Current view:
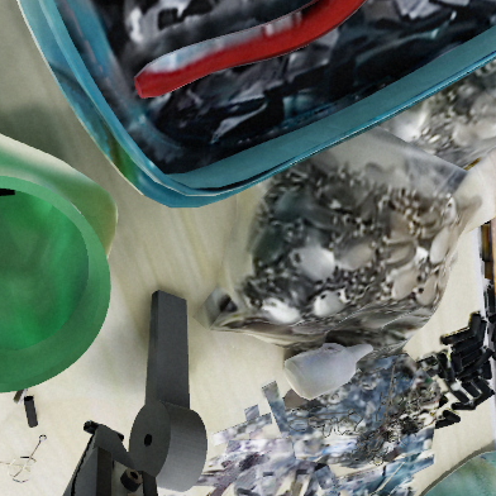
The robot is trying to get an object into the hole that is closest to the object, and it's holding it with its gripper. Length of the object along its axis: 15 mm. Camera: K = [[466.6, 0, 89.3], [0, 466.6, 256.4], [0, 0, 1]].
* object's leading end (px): [120, 439]
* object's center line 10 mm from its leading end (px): [97, 430]
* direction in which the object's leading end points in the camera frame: [0.83, 0.46, 0.30]
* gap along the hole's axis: 16.4 mm
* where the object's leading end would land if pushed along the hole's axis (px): [157, 448]
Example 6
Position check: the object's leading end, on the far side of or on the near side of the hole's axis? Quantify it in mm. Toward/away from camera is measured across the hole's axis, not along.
7.9 mm to the near side
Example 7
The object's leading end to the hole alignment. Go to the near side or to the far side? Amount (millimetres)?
7.9 mm to the far side
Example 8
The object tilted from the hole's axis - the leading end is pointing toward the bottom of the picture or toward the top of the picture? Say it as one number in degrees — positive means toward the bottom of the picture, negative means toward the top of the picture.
7
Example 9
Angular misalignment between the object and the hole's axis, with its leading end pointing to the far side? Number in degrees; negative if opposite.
3
